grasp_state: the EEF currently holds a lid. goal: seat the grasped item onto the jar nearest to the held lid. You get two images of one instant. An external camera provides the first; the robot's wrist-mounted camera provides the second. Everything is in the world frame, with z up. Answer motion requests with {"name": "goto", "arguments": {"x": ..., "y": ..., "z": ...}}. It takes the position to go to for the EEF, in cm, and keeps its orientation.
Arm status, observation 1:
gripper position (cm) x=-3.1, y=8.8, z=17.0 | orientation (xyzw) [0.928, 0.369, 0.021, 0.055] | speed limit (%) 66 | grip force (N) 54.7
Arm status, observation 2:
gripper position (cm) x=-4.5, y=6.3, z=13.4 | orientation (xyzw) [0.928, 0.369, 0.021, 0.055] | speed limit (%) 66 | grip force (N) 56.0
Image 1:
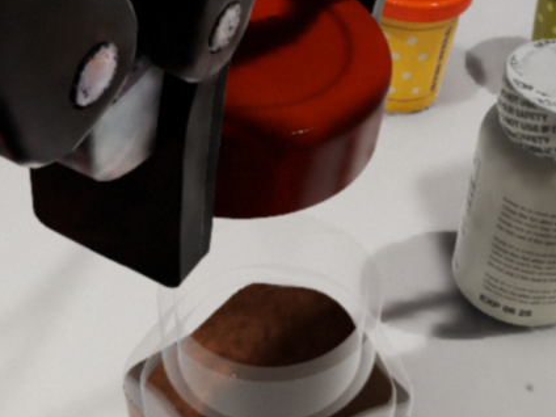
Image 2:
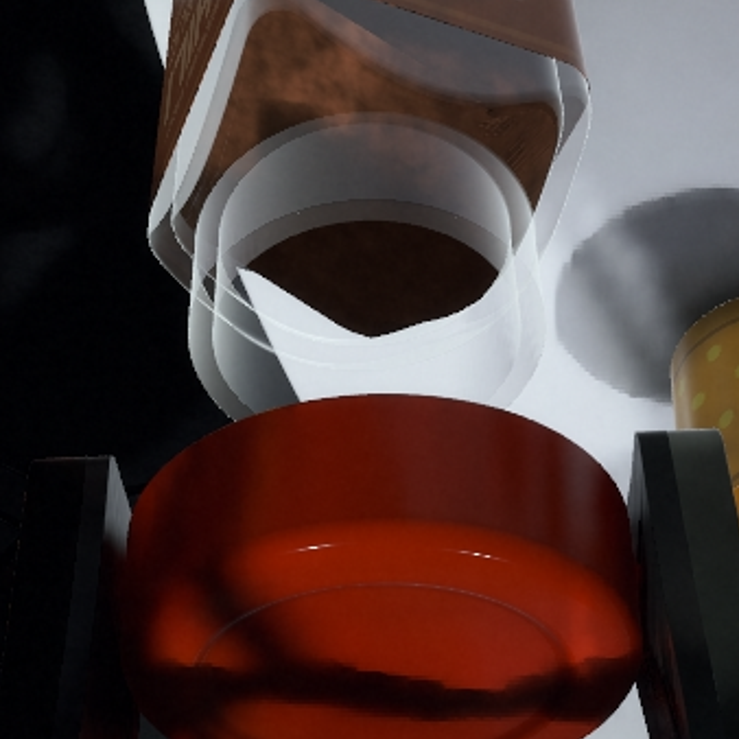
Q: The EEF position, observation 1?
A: x=-3.1, y=8.8, z=17.0
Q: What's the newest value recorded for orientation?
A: [0.928, 0.369, 0.021, 0.055]
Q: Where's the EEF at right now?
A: x=-4.5, y=6.3, z=13.4
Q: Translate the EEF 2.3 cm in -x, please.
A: {"name": "goto", "arguments": {"x": -6.8, "y": 6.3, "z": 13.4}}
